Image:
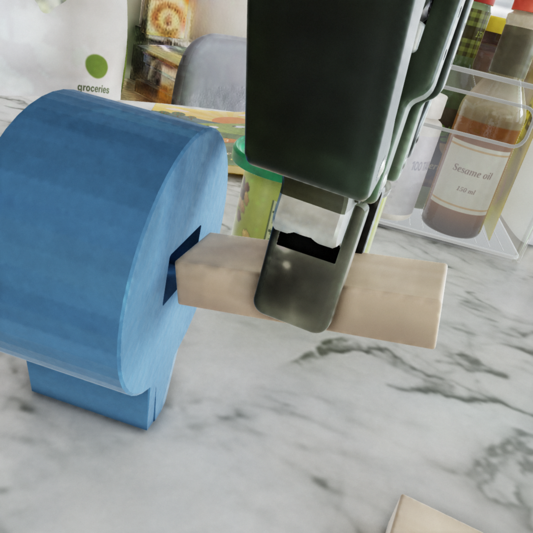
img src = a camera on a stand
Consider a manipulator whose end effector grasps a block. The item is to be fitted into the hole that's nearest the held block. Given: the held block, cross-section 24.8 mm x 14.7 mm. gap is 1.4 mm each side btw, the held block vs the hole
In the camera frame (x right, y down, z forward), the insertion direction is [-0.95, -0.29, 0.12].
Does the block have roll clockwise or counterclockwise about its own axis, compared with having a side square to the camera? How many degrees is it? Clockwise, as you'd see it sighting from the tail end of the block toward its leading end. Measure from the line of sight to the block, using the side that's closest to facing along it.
28 degrees counterclockwise

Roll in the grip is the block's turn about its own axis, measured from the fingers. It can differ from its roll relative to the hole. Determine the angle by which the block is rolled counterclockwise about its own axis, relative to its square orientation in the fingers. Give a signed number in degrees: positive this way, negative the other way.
8

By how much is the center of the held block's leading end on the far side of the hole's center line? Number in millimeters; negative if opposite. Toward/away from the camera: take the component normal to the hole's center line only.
0.0

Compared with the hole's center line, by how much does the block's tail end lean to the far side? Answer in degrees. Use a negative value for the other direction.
-12

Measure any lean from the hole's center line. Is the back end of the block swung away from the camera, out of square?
No
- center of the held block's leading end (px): (193, 266)
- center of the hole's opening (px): (182, 263)
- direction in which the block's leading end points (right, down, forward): [-0.94, -0.14, 0.31]
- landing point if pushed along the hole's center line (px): (182, 263)
